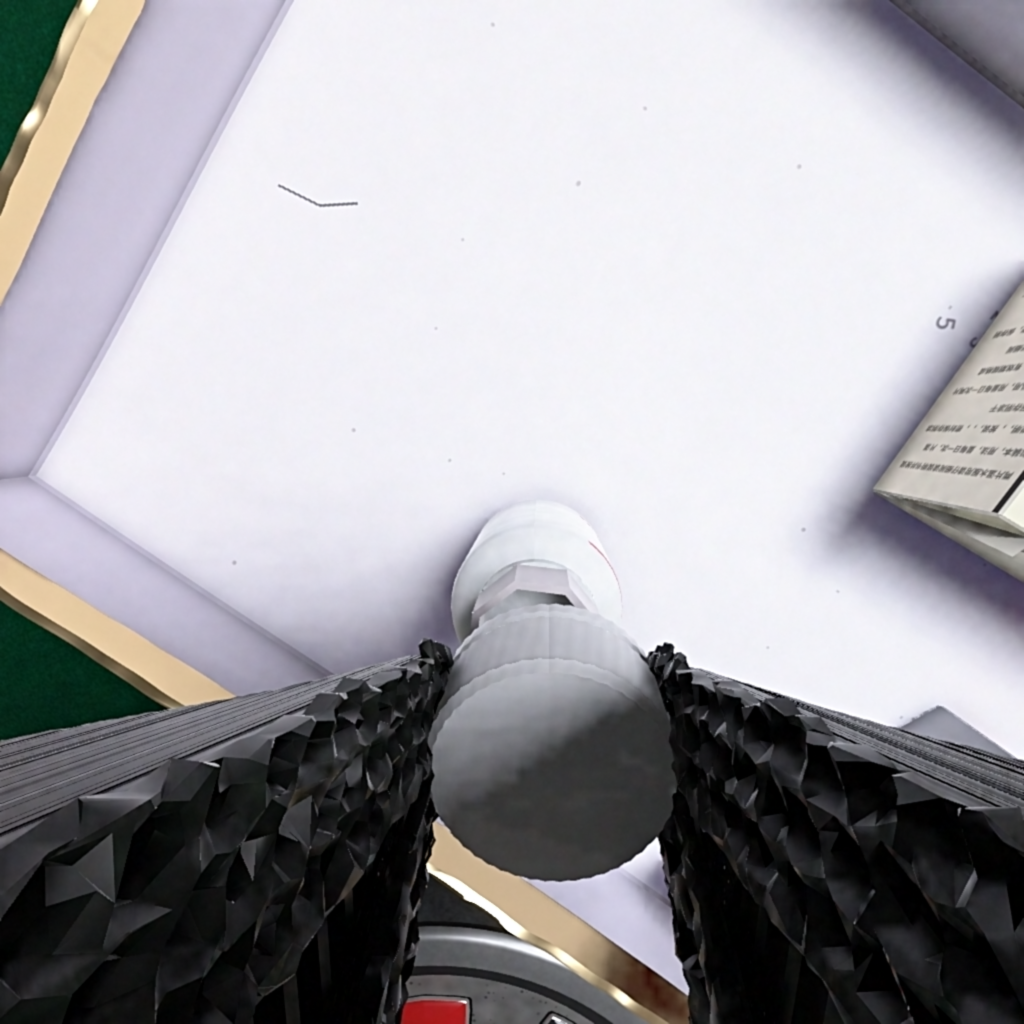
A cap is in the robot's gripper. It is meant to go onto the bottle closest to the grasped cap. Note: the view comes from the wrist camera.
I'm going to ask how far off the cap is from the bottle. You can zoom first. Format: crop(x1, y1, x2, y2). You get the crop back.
crop(370, 490, 730, 850)
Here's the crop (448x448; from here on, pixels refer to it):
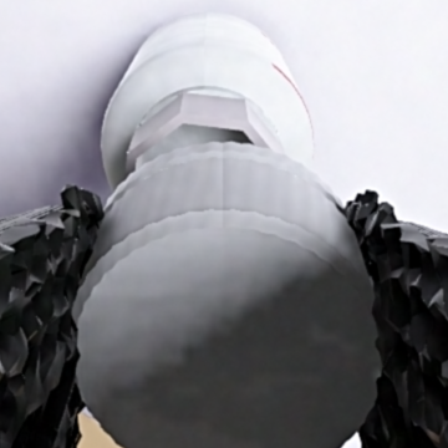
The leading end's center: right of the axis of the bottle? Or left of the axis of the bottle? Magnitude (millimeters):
Right, 2.4 mm
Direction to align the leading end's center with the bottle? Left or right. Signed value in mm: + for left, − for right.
2.4
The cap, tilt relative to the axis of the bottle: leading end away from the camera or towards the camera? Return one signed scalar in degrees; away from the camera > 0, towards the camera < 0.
-5
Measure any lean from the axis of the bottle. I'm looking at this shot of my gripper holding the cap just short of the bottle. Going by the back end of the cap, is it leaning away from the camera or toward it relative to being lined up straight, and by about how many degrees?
Away from the camera, 5°
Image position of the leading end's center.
[224, 264]
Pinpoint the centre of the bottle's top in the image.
[204, 195]
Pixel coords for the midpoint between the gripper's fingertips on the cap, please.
[224, 262]
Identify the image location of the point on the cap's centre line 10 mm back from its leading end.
[224, 324]
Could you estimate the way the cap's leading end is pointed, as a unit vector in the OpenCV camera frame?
[0.07, -0.24, 0.97]
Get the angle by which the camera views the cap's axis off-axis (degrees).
33°
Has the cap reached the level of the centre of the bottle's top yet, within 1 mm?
No
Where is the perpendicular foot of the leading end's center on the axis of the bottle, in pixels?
[202, 264]
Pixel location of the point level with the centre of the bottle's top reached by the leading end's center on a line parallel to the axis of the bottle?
[222, 194]
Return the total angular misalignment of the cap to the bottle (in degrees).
5°
